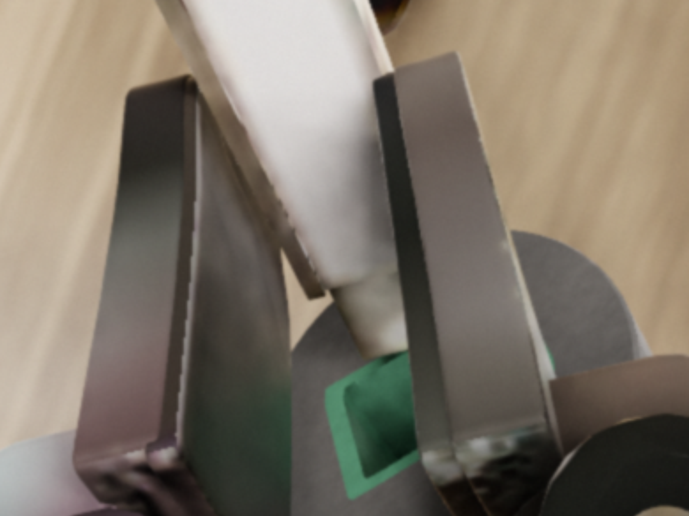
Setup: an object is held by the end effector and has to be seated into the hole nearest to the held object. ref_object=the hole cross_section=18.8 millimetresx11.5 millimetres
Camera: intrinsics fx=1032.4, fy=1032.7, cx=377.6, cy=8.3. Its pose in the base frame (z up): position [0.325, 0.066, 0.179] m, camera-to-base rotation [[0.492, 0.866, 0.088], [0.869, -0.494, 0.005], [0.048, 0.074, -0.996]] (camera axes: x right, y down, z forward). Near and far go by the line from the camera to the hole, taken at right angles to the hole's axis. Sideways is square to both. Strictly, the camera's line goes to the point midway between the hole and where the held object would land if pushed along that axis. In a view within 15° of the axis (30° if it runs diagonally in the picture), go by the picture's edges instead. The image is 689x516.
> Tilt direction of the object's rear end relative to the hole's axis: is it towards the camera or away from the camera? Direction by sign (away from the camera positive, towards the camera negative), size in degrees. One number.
-9
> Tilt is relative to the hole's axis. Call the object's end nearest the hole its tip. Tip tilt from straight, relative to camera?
9° away from the camera.
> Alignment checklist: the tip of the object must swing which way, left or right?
right
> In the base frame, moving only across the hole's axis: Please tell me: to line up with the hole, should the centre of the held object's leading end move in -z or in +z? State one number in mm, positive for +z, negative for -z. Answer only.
6.1
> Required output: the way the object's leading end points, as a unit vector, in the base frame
[0.86, -0.14, -0.49]
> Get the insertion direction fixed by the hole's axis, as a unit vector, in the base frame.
[0.92, 0.00, -0.38]
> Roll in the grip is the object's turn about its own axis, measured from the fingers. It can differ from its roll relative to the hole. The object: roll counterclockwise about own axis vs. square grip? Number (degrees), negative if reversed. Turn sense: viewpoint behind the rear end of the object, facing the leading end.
0
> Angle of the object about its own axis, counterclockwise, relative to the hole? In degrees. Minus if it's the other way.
-12
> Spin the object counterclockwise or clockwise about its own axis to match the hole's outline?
Counterclockwise
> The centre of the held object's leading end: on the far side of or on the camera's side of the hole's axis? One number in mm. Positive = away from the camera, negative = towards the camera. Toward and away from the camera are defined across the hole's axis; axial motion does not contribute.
6.4
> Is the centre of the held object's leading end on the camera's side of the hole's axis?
No
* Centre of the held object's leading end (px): (414, 330)
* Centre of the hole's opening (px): (435, 385)
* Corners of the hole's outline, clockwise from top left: (340, 389), (499, 299), (540, 380), (364, 480)
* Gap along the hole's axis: 1.2 mm
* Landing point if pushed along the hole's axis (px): (419, 338)
